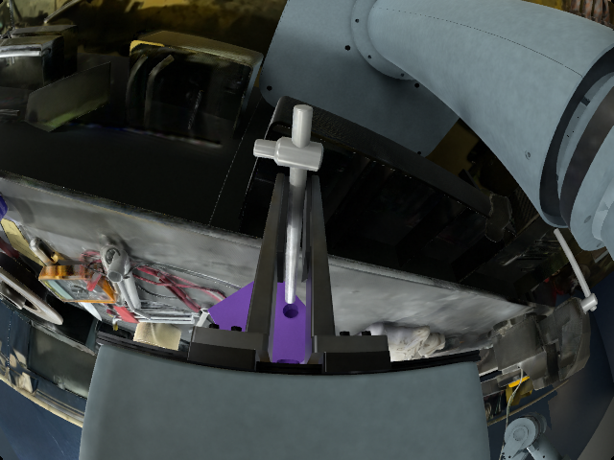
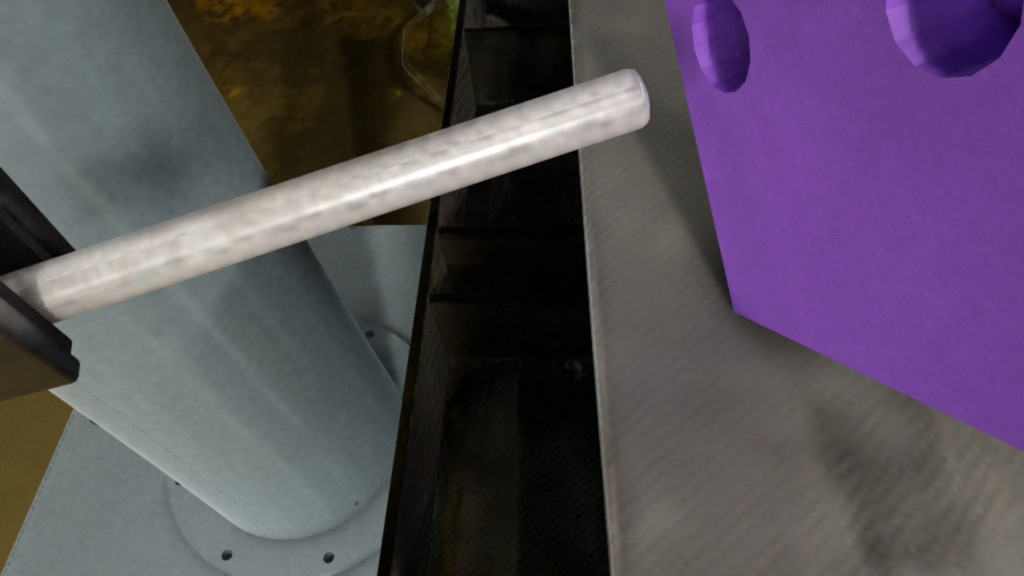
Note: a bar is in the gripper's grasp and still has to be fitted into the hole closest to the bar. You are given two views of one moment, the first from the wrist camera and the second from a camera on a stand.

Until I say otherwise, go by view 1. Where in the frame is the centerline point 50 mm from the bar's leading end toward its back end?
(292, 265)
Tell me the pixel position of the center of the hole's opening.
(290, 310)
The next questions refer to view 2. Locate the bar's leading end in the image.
(642, 95)
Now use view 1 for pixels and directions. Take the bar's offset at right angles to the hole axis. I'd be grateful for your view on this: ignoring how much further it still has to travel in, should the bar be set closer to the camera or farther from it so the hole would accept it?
closer
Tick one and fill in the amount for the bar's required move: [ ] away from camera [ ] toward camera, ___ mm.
Toward camera, 5 mm
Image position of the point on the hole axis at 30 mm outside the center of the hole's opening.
(287, 296)
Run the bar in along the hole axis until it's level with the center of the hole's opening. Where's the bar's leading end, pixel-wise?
(291, 305)
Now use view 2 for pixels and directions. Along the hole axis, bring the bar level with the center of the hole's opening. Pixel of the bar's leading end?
(712, 70)
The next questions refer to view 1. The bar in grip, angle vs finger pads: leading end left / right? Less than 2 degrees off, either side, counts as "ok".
ok
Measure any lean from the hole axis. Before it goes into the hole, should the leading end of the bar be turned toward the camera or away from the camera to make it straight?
away
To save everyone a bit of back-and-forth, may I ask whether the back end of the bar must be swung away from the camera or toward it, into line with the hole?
Toward
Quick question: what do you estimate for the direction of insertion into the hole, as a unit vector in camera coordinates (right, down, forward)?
[0.04, 0.66, 0.75]
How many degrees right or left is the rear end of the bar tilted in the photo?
8.2° right.
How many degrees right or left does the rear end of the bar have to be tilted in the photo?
8.2° left.
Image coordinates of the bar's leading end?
(290, 300)
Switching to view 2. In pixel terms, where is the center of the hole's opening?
(719, 42)
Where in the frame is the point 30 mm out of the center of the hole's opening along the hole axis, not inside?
(534, 107)
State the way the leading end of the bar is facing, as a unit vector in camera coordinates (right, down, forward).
[0.95, -0.31, 0.02]
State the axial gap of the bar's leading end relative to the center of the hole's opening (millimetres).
12 mm
